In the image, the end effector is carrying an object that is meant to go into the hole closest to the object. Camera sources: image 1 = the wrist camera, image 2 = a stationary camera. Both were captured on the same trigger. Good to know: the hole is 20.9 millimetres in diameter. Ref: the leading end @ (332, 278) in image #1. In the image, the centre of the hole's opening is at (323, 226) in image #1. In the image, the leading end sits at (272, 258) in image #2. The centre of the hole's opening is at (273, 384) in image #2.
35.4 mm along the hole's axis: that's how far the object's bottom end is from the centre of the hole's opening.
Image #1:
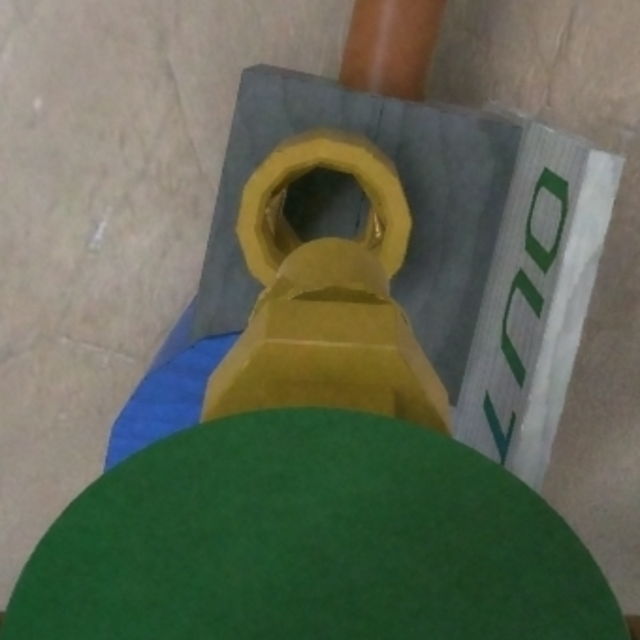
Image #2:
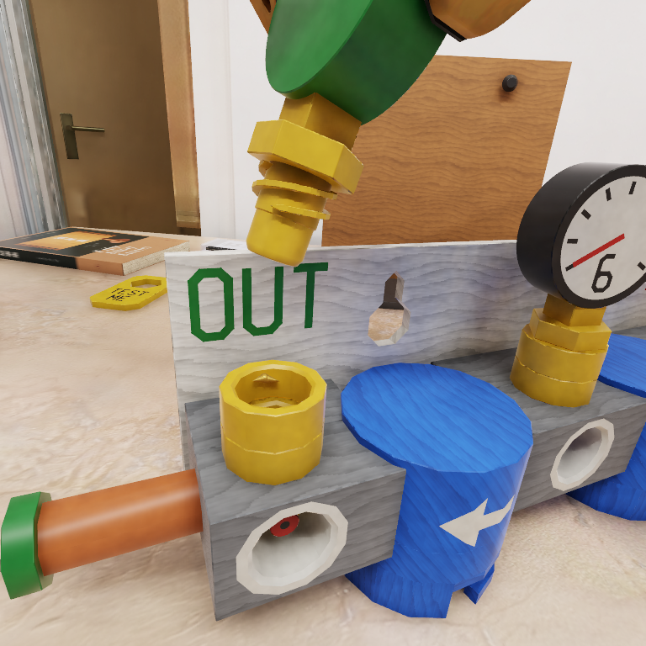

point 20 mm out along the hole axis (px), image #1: (319, 251)
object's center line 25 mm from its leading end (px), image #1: (326, 406)
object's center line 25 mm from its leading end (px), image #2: (306, 160)
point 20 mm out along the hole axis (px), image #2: (274, 318)
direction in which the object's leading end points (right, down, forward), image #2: [-0.35, 0.92, 0.17]
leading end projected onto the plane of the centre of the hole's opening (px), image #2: (271, 380)
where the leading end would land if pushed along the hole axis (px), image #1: (336, 228)

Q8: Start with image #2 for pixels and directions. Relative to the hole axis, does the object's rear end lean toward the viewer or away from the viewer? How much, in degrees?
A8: 10.1° away

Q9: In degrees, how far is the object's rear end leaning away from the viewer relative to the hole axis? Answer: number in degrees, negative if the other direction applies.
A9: +10.1

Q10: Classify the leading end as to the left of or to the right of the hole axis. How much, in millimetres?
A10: 0.8 mm left

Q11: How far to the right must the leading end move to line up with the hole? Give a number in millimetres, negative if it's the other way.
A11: +0.8

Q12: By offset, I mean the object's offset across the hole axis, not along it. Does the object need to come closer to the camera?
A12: Yes.

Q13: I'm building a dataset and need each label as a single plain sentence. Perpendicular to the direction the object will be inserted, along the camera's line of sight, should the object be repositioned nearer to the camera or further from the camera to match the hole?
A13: It should be repositioned nearer to the camera.
